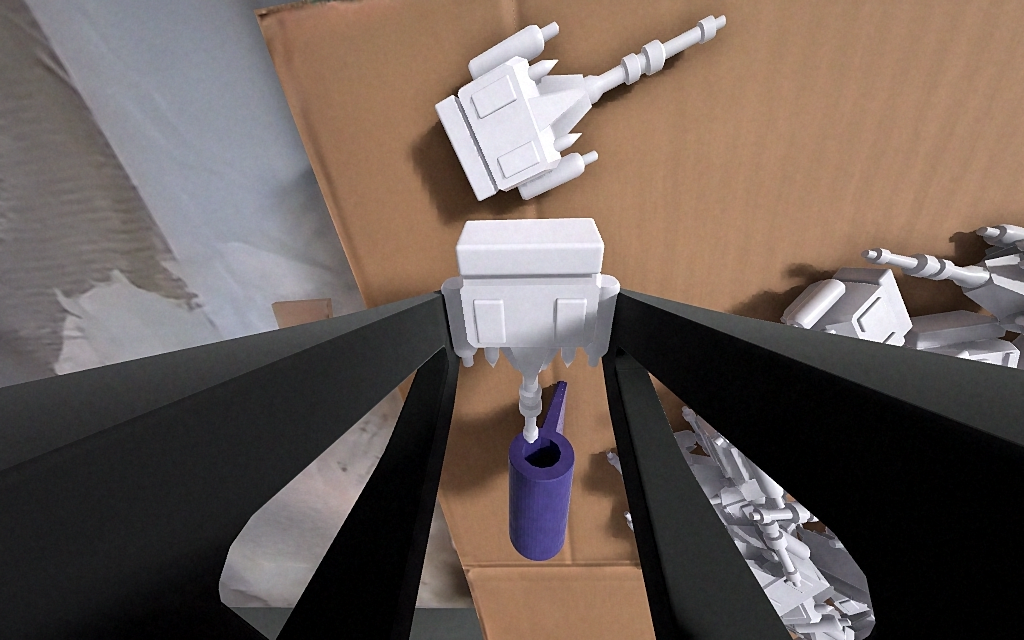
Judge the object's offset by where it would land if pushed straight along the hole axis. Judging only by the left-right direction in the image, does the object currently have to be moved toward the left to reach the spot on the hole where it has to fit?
No

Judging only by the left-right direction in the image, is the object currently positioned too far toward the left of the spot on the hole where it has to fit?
Yes

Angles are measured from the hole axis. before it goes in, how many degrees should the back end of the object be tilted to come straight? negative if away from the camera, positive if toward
-9.7°

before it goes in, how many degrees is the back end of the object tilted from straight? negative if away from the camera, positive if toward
+9.7°
